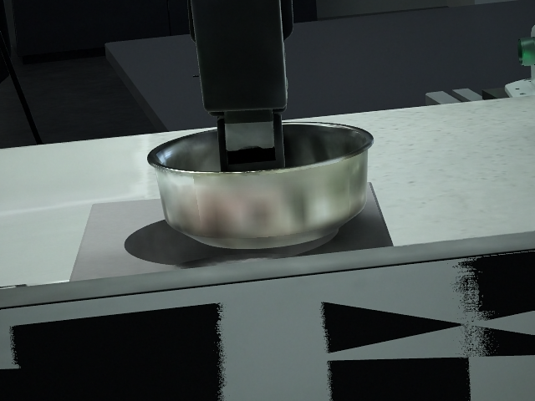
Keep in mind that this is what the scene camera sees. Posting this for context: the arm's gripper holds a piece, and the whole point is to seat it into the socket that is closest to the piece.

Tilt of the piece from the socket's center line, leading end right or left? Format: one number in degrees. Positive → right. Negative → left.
0

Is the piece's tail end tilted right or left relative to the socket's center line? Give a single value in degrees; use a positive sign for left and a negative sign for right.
0

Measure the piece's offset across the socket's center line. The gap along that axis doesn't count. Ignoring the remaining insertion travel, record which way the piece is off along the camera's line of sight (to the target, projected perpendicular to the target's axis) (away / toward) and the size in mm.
Away, 2.6 mm

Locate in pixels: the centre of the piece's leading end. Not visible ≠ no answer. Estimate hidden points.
(267,228)

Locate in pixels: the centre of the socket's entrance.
(231,234)

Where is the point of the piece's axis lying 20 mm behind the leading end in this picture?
(262,173)

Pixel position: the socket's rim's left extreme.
(124,243)

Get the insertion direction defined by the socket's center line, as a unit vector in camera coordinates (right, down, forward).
[0.07, 0.97, 0.25]

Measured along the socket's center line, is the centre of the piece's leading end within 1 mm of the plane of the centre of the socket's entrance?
Yes

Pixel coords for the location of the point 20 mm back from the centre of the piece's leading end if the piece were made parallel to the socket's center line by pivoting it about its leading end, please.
(263,173)

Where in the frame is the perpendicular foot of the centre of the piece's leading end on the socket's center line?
(231,233)

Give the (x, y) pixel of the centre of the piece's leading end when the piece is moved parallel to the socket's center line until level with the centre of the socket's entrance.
(267,230)
